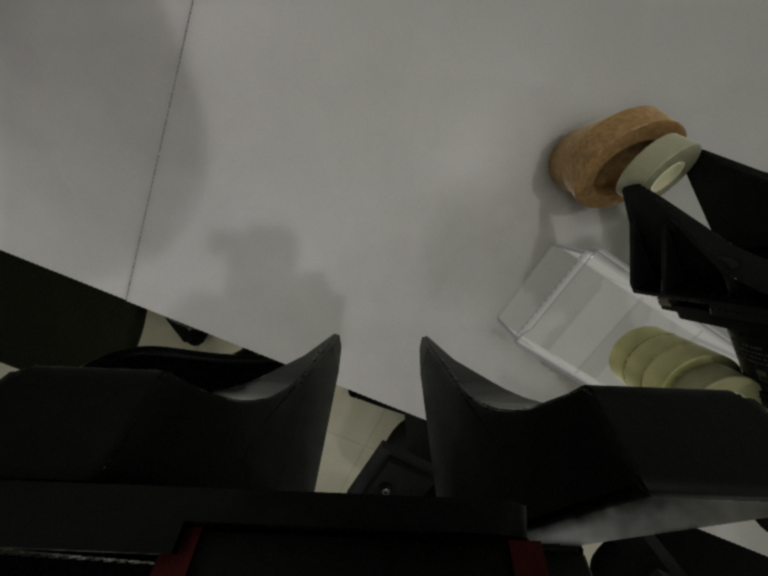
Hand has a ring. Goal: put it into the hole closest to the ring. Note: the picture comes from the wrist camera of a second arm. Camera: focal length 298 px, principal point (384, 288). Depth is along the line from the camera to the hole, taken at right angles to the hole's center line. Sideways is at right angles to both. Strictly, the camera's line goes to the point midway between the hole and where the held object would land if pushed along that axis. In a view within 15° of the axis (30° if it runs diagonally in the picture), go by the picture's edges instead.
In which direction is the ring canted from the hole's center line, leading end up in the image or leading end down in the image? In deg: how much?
Down, 11°
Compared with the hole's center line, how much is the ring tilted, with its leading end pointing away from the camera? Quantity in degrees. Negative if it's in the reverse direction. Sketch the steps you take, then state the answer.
Leading end at (645, 165)
10 mm back along its center line: (657, 172)
If it were straight, that would be at (653, 173)
The difference has a component of 1.9 px farther from the camera
At about 0.81 px/mm, that's 1.9 / 0.81 = 2.3 mm
Its tail end leans asin(2.3 / 10) = 13° that way, so its leading end points closer to the camera
=> -13
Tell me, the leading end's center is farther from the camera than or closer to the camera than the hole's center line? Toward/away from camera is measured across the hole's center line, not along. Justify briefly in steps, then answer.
Leading end at (645, 165), hole at (627, 170)
Gap along the axis ≈ 12.0 mm
Pushed straight in, it lands at (635, 156)
Its miss has a component of 6.2 px closer to the camera
Scale that way ≈ 0.8 px/mm
Offset = 6.2 / 0.8 = 7.8 mm
=> Closer
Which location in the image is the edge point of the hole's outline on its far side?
(640, 183)
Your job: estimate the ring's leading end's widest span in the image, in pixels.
84 px
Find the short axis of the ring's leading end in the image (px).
26 px
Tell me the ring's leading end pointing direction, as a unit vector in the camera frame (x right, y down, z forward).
[-0.39, -0.72, 0.57]
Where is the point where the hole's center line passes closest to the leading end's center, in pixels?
(636, 179)
